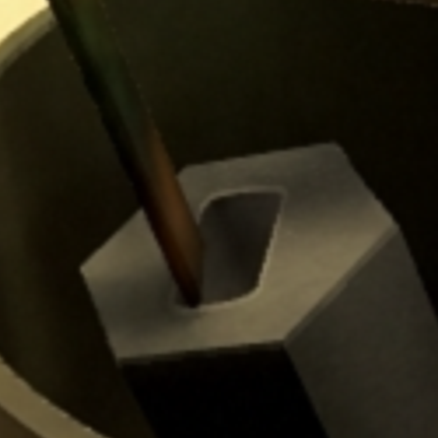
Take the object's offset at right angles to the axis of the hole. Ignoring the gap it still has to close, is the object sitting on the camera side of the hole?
Yes
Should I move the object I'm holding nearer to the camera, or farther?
I should move it farther.
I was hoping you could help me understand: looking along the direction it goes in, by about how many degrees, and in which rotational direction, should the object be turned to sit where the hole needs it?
10.4° clockwise
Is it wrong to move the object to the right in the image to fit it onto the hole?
No
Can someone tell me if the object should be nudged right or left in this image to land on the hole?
It should be nudged right.
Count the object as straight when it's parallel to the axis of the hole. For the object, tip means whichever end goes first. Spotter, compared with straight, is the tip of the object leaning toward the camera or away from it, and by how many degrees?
Away from the camera, 1.8°
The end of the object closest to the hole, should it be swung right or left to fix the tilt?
It should be swung right.
